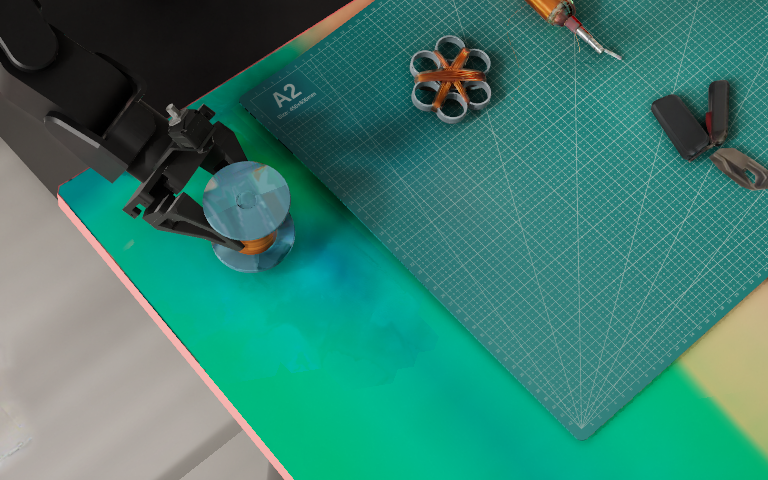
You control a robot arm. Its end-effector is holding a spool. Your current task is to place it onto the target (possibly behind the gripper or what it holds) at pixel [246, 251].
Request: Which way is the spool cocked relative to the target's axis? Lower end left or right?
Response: Right
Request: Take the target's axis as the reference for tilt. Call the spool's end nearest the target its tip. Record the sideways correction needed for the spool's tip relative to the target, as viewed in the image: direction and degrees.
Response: Left, 6°
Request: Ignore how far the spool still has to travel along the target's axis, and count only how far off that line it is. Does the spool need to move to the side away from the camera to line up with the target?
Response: No
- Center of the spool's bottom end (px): (252, 234)
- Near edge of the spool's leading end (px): (251, 273)
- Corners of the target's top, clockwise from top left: (93, 238), (270, 122), (396, 265), (219, 389)
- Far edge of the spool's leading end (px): (254, 196)
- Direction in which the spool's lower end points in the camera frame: [0.01, 0.44, 0.90]
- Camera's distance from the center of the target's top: 175.6 cm
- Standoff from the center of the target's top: 22 mm
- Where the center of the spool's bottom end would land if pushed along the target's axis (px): (252, 246)
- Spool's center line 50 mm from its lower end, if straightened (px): (254, 208)
